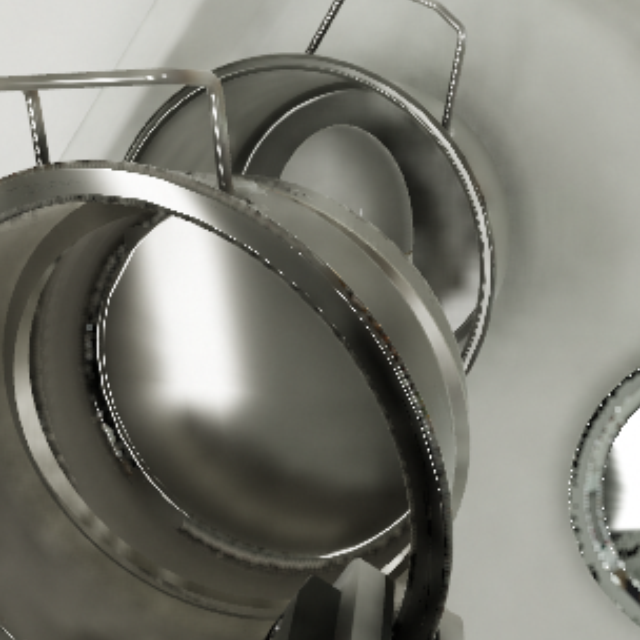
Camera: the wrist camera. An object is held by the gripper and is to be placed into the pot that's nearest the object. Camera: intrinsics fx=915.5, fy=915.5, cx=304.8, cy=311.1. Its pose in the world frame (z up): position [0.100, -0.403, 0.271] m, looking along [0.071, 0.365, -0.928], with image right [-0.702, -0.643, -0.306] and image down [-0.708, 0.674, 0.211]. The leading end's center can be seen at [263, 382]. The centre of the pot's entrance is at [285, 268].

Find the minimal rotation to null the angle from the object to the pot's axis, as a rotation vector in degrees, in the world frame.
[8, 0, 0]
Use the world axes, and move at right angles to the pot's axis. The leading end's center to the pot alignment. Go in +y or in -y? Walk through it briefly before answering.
Move right ≈ -8.4 mm, along [-0.74, -0.68, 0.00]
Move down in the image ≈ -15.6 mm, along [-0.68, 0.74, 0.00]
y: -8.4 × -0.68 + -15.6 × 0.74 = -5.8 mm
Answer: -y
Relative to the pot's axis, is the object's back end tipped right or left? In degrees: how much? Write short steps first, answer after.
Leading end at [263, 382]
30 mm back along its center line: [186, 449]
If it were straight, that would be at [199, 434]
The difference has a component of 14.1 px left
At about 5.58 px/mm, that's 14.1 / 5.58 = 2.5 mm
Its back end leans asin(2.5 / 30) = 5° that way, so its leading end points right
Answer: left, 5°
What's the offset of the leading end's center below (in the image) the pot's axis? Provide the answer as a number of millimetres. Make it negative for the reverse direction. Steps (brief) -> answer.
Leading end at [263, 382], pot at [285, 268]
Gap along the axis ≈ 37.5 mm
Pushed straight in, it lands at [319, 336]
Its miss has a component of 65.8 px down in the image
Scale that way ≈ 4.21 px/mm
Offset = 65.8 / 4.21 = 15.6 mm
Answer: 15.6
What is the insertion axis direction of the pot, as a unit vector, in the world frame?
[0.00, 0.00, -1.00]
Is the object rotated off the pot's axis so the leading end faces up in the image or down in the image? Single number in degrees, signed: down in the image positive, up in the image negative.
-6
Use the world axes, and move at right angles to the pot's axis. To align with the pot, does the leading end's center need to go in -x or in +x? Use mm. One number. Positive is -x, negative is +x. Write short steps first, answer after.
Move right ≈ -8.4 mm, along [-0.74, -0.68, 0.00]
Move down in the image ≈ -15.6 mm, along [-0.68, 0.74, 0.00]
x: -8.4 × -0.74 + -15.6 × -0.68 = 16.8 mm
Answer: -16.8
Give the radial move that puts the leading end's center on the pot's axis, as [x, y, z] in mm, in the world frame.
[16.8, -5.8, 0.0]
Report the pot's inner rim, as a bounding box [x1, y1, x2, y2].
[114, 69, 478, 451]
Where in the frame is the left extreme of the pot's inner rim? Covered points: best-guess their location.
[111, 258]
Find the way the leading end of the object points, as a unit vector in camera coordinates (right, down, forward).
[0.38, -0.30, 0.87]
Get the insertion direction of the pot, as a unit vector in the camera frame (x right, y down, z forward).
[0.31, -0.21, 0.93]
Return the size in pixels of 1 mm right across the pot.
4.1
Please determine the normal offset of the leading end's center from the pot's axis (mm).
17.8 mm
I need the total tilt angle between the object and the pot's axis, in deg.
8°
